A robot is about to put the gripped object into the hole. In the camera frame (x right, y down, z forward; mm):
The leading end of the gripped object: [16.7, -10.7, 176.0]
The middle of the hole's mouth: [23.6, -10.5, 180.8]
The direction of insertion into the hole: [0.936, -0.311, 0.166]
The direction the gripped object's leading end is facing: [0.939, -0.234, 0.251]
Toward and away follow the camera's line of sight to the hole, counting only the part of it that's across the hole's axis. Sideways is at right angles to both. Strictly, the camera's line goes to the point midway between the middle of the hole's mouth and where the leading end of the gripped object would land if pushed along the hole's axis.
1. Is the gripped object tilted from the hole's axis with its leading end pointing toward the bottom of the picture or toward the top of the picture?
down
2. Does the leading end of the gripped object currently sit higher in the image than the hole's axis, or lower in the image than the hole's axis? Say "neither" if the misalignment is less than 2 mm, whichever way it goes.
higher
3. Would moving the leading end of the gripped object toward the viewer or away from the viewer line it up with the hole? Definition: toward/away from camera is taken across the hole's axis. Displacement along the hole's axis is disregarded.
away
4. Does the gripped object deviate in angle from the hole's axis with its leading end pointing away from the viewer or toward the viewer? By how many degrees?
5° away
